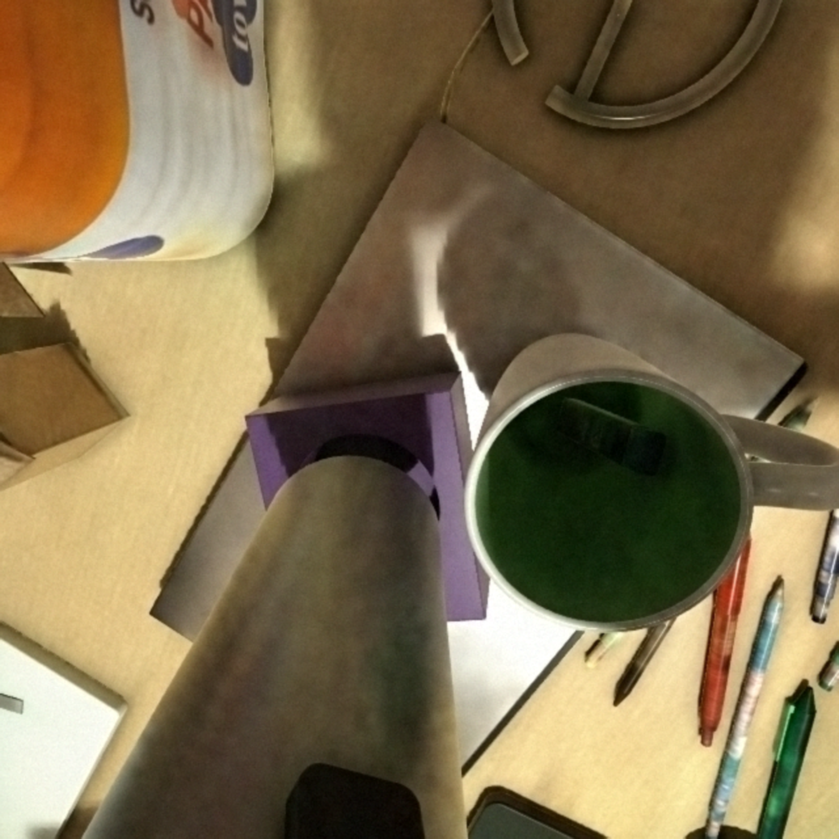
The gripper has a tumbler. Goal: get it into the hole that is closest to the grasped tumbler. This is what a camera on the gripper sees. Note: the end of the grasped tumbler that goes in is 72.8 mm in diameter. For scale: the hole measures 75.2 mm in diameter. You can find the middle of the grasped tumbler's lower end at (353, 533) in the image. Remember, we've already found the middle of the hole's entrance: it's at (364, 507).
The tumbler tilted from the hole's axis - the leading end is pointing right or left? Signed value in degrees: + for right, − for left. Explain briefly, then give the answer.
Leading end at (353, 533)
50 mm back along its center line: (338, 604)
If it were straight, that would be at (315, 593)
The difference has a component of 21.7 px right
At about 2.82 px/mm, that's 21.7 / 2.82 = 7.7 mm
Its back end leans asin(7.7 / 50) = 9° that way, so its leading end points left
Answer: -9

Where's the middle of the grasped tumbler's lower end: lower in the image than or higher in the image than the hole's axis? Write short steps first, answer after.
Leading end at (353, 533), hole at (364, 507)
Gap along the axis ≈ 46.5 mm
Pushed straight in, it lands at (378, 494)
Its miss has a component of 13.5 px toward the top of the picture
Scale that way ≈ 1.92 px/mm
Offset = 13.5 / 1.92 = 7.0 mm
Answer: higher

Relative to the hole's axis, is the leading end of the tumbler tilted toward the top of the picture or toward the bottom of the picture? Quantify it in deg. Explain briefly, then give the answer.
Leading end at (353, 533)
50 mm back along its center line: (338, 604)
If it were straight, that would be at (315, 593)
The difference has a component of 10.3 px toward the bottom of the picture
At about 2.63 px/mm, that's 10.3 / 2.63 = 3.9 mm
Its back end leans asin(3.9 / 50) = 4° that way, so its leading end points toward the top of the picture
Answer: up, 4°

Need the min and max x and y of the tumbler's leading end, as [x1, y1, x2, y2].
[268, 454, 438, 606]

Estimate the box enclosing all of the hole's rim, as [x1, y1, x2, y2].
[291, 433, 439, 577]

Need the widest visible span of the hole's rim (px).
153 px

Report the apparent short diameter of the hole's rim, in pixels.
138 px

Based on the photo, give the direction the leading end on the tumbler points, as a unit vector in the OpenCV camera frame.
[0.01, -0.32, 0.95]
